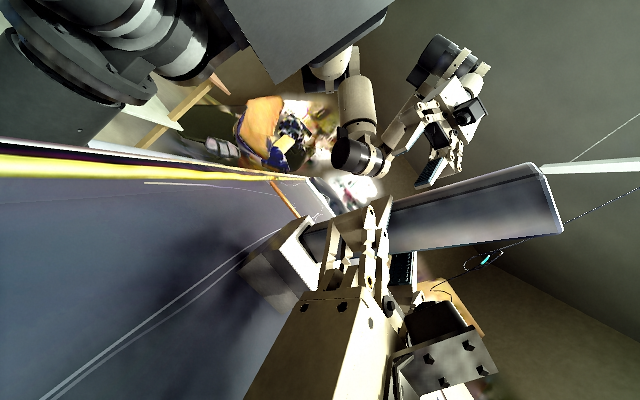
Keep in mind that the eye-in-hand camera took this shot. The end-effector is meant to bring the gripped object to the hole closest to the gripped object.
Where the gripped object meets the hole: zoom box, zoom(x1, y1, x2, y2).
zoom(230, 140, 420, 330)
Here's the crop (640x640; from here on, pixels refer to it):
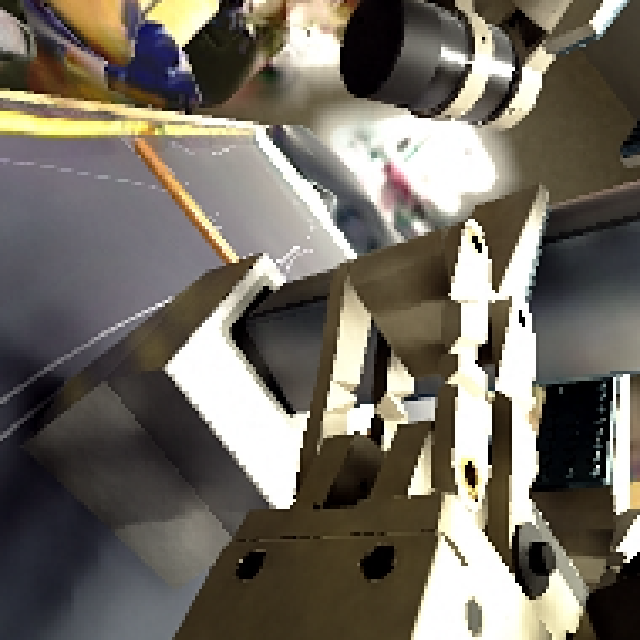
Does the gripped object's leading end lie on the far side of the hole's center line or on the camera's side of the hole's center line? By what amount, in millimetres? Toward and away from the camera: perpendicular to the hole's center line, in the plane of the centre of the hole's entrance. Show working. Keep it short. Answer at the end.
Leading end at (286, 347), hole at (279, 350)
Gap along the axis ≈ 1.6 mm
Pushed straight in, it lands at (283, 348)
Its miss has a component of 4.7 px away from the camera
Scale that way ≈ 1.94 px/mm
Offset = 4.7 / 1.94 = 2.4 mm
Answer: far side, 2.4 mm
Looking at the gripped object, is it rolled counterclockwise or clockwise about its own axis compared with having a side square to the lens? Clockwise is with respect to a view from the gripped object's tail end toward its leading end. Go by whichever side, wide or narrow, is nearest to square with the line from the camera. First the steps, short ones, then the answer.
Across its leading end, its midline runs from (261, 302) to (311, 392)
Square to the camera, that would run from (276, 295) to (297, 402)
So it's rolled about 26° counterclockwise
Answer: counterclockwise
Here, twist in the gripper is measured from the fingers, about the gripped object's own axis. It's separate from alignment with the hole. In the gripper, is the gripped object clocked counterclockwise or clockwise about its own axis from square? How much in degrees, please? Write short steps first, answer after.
Across its leading end, its midline runs from (261, 302) to (311, 392)
Square in the fingers, that would run from (257, 306) to (315, 387)
So it's rolled about 7° clockwise
Answer: clockwise, 7 deg
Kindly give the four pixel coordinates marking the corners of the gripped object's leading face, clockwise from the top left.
(239, 322), (280, 284), (329, 371), (293, 415)
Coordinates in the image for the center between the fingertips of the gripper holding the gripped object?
(552, 275)
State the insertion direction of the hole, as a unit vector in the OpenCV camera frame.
[-0.71, 0.28, 0.65]
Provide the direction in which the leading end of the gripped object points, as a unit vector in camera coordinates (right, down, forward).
[-0.72, 0.28, 0.64]
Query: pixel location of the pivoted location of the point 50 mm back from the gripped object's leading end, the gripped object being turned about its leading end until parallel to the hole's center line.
(394, 325)
